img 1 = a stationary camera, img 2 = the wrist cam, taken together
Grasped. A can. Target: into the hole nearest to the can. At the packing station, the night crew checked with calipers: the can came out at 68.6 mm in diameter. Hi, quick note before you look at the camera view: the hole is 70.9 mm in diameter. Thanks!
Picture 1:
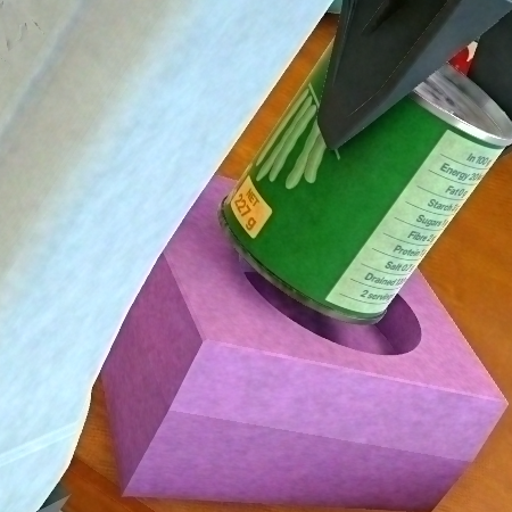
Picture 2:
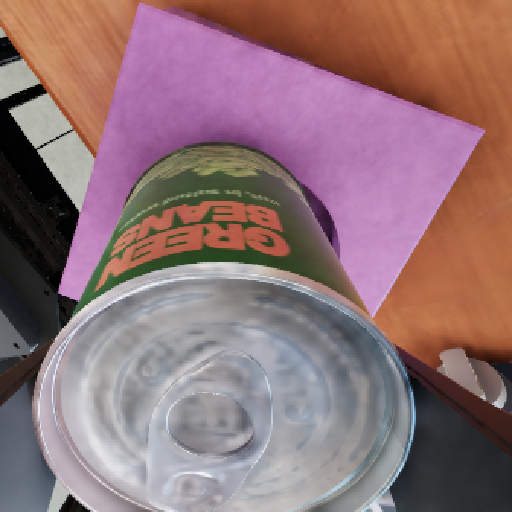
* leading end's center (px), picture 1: (301, 260)
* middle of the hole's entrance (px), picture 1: (331, 292)
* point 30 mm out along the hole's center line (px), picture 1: (369, 222)
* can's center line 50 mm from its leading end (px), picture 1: (381, 146)
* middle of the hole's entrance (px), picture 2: (242, 255)
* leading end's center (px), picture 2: (216, 232)
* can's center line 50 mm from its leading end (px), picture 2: (218, 325)
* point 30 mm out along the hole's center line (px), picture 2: (238, 298)
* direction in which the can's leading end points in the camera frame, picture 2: [0.04, -0.35, 0.94]
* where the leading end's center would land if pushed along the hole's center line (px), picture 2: (217, 226)
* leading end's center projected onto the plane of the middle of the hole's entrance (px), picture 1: (294, 274)

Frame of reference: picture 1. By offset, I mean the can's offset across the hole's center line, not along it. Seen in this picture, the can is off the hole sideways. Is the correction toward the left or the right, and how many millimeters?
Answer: Toward the right, 14.5 mm

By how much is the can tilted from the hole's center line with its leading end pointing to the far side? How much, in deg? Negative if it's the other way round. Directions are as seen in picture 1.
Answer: -3

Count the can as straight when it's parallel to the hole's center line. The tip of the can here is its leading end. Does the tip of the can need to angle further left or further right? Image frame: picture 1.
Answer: Further right
